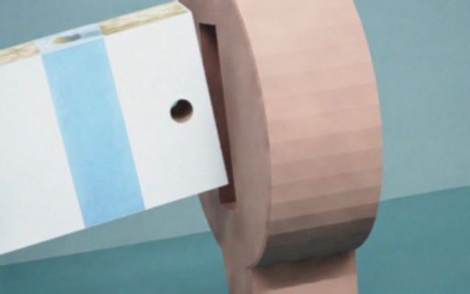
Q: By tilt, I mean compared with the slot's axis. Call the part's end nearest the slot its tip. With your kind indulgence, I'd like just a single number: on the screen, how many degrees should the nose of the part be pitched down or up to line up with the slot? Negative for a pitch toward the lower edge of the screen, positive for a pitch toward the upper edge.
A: -8°
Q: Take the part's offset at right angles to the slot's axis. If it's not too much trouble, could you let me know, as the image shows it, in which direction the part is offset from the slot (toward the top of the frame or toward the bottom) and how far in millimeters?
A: Toward the top of the frame, 7.7 mm
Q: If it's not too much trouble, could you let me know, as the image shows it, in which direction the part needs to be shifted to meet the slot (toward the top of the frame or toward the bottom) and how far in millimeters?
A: Toward the bottom of the frame, 7.7 mm
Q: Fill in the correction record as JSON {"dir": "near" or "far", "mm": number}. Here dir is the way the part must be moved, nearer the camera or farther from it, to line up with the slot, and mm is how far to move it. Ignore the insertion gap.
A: {"dir": "far", "mm": 6.8}
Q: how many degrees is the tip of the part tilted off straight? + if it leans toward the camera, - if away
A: +3°
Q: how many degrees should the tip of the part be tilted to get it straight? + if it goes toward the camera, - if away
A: -3°
